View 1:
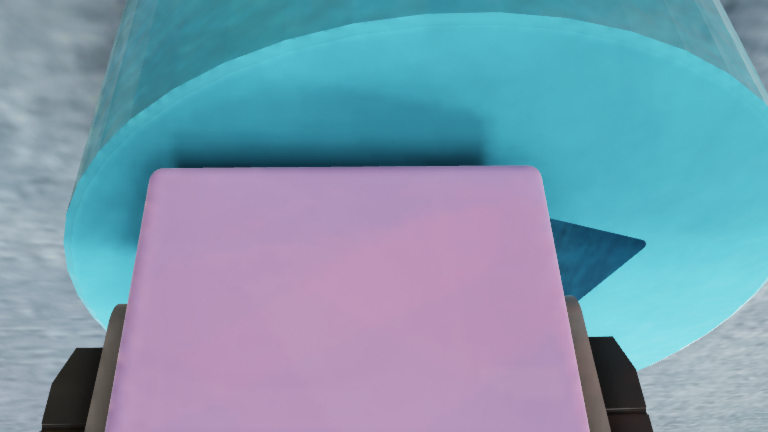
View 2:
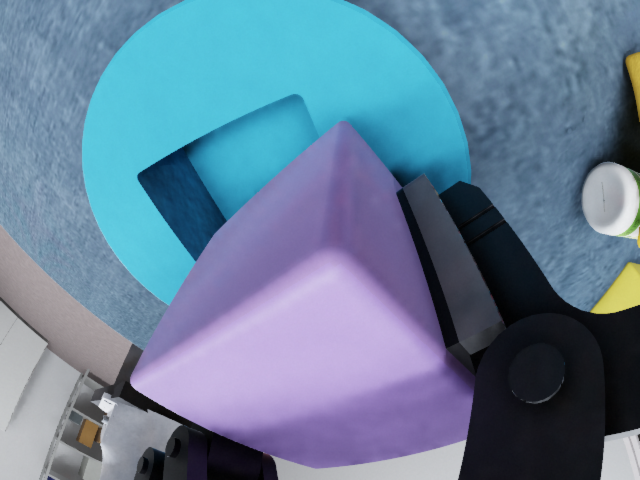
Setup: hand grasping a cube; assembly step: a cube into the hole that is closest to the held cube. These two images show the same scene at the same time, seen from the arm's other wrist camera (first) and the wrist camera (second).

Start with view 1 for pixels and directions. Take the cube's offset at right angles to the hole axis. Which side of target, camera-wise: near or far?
Near.
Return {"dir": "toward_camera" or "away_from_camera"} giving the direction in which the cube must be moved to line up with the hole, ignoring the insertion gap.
{"dir": "away_from_camera"}
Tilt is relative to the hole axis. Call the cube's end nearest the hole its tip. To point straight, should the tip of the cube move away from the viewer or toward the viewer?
away
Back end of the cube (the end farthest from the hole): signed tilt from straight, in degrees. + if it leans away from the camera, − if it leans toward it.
4°
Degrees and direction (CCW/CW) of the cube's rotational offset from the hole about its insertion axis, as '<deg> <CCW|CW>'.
21 CCW
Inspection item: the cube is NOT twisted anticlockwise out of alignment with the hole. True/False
False
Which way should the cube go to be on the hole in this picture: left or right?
right
